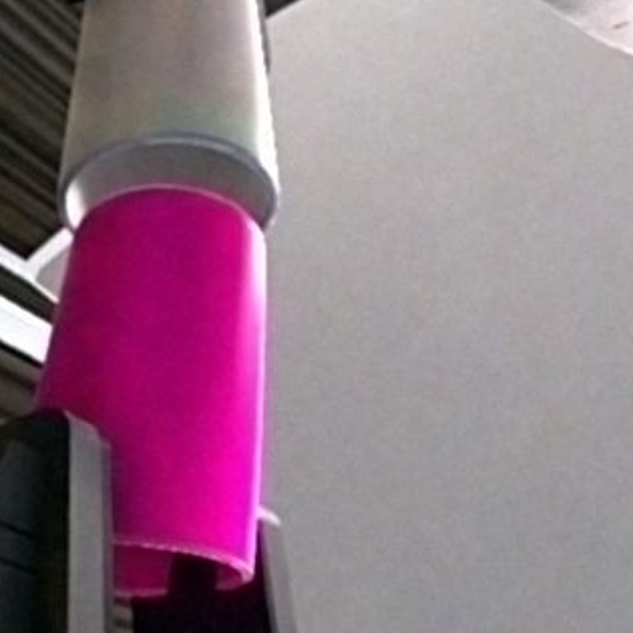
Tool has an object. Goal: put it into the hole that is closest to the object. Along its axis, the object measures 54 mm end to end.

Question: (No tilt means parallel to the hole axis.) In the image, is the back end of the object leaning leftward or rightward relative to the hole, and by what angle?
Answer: Leftward, 4°

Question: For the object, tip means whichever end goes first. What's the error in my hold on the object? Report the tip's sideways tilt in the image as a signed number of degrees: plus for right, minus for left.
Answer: 4°

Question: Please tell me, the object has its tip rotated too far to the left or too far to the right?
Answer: Too far to the right.

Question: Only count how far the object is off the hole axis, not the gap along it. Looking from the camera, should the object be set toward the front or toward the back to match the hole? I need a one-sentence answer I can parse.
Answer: It should be set toward the back.

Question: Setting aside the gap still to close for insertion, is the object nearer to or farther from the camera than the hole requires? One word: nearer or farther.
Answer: nearer

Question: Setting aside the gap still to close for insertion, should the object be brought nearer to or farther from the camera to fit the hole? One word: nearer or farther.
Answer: farther
